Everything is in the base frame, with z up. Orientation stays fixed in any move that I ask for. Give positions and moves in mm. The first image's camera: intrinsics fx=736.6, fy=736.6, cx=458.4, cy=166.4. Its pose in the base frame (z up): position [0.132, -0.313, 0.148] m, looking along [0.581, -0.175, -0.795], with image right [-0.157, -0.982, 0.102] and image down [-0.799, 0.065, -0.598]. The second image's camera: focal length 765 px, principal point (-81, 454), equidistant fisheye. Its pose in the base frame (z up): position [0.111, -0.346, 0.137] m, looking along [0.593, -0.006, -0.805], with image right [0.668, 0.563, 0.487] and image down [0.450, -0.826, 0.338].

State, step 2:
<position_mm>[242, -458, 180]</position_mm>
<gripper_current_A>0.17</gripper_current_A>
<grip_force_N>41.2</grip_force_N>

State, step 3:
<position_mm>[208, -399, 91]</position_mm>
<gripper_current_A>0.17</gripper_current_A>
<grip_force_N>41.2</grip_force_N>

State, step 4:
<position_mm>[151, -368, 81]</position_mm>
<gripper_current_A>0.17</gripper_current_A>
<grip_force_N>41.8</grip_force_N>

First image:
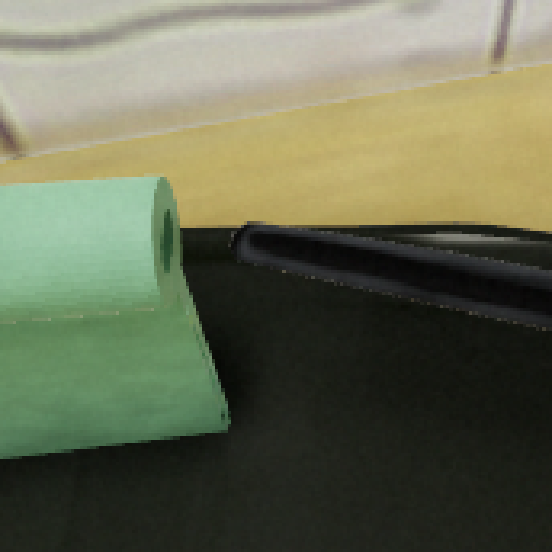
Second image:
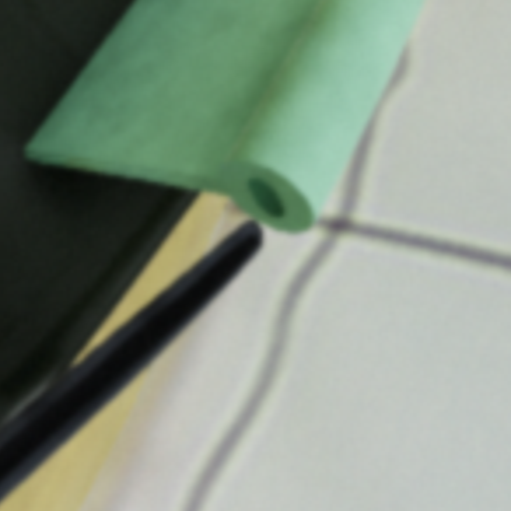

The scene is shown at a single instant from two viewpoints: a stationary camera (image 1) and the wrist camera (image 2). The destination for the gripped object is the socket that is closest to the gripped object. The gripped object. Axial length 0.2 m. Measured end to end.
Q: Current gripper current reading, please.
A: 0.17 A
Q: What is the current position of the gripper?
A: [151, -368, 81]
